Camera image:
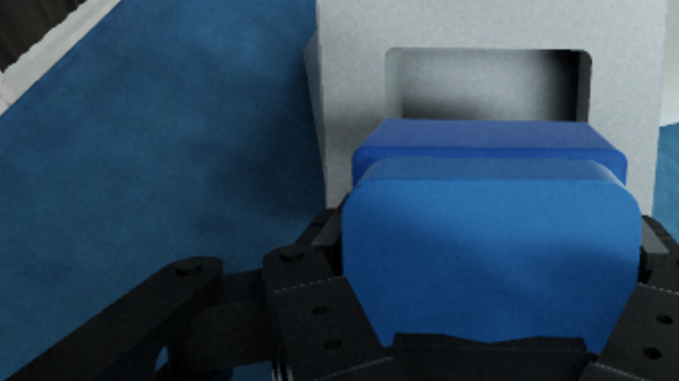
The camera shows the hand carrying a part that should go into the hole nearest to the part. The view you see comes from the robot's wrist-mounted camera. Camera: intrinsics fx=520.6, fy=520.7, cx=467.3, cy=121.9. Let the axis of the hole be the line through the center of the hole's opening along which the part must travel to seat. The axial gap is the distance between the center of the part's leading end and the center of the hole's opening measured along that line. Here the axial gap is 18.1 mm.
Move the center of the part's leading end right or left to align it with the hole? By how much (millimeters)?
left, 2.6 mm
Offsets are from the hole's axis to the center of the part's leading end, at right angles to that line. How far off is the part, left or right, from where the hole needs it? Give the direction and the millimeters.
2.6 mm right
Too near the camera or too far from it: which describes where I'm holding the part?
Too far from it.
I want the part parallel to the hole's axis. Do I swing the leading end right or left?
right
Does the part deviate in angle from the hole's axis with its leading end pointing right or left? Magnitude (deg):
left, 3°
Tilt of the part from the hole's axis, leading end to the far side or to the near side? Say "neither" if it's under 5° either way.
neither
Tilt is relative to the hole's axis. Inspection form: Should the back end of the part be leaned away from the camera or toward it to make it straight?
The back end should be leaned 2° away from the camera.
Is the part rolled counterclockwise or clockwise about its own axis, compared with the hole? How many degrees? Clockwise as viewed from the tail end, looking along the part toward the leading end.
0°
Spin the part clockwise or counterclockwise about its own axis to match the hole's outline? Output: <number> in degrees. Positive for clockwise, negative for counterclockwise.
0
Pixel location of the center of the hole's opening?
[485, 149]
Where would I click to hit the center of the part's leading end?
[484, 222]
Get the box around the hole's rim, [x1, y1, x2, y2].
[384, 46, 592, 246]
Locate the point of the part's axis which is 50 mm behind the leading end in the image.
[488, 308]
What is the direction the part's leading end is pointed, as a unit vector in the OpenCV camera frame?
[0.01, -0.19, 0.98]
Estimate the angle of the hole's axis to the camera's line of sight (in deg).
15°
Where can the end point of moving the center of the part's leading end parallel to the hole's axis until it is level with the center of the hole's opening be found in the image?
[486, 201]
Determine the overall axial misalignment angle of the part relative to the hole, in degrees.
4°
